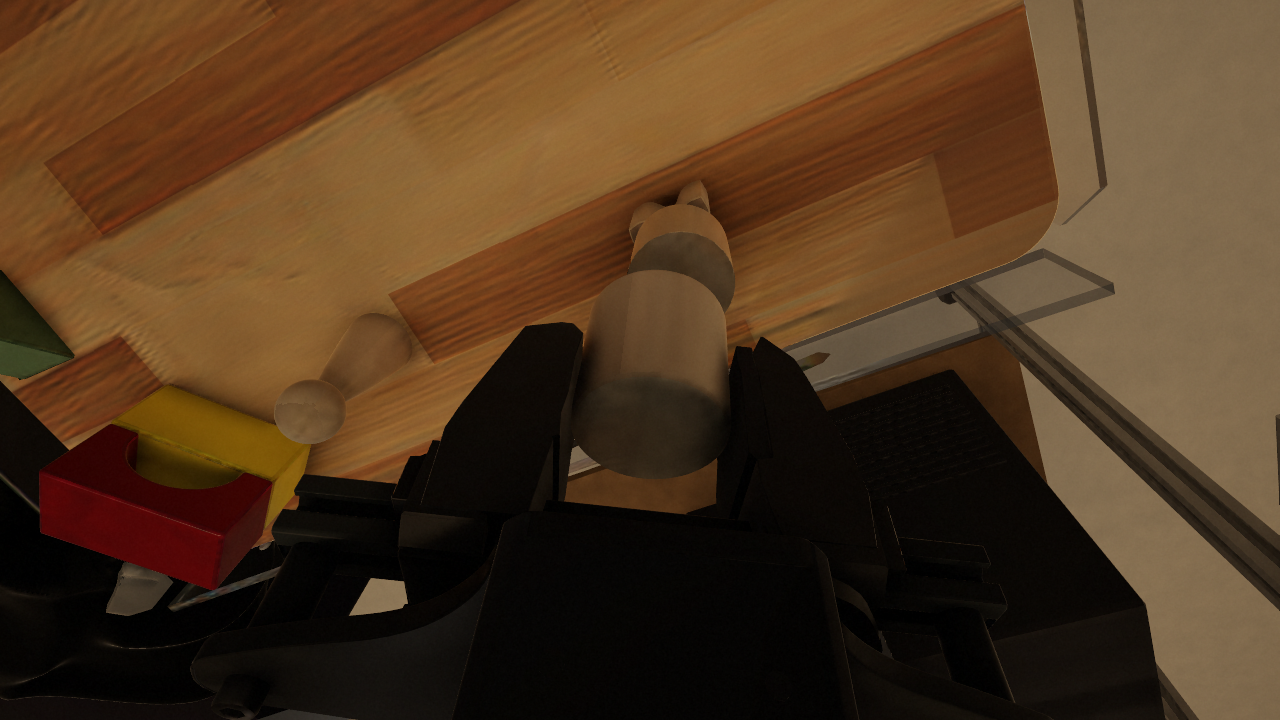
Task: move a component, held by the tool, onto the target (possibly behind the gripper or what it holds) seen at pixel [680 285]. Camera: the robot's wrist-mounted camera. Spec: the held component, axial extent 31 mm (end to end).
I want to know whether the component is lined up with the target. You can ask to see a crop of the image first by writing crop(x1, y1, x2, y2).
crop(510, 190, 870, 550)
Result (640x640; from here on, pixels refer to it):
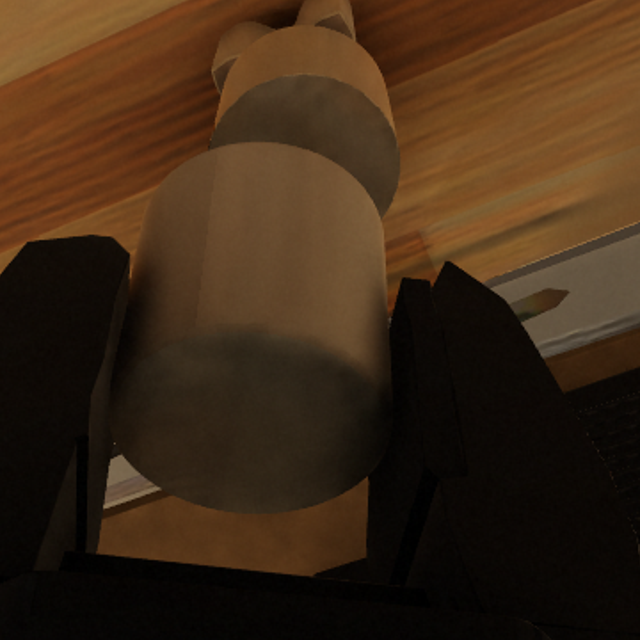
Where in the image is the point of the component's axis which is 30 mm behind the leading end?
x=248, y=427
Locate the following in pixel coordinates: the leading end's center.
x=262, y=237
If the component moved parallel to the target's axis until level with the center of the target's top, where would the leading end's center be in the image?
x=270, y=146
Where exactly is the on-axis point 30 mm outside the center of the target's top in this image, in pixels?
x=301, y=252
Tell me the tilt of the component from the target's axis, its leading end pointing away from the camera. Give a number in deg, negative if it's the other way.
-15.9
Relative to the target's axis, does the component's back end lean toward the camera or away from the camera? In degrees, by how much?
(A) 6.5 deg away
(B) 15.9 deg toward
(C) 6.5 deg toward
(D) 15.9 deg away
D
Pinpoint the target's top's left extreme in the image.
x=205, y=164
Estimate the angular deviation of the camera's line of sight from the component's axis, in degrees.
39.3 deg
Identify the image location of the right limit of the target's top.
x=401, y=174
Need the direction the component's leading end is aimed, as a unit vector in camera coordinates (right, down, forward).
[0.07, -0.68, 0.73]
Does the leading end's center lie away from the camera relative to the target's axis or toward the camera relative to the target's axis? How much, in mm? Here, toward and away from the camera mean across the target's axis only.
toward, 3.2 mm
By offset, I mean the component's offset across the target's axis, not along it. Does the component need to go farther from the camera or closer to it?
Farther from the camera, by 3.2 mm.
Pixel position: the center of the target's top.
x=303, y=169
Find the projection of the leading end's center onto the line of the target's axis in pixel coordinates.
x=301, y=263
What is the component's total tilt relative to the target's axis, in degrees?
15.9 deg
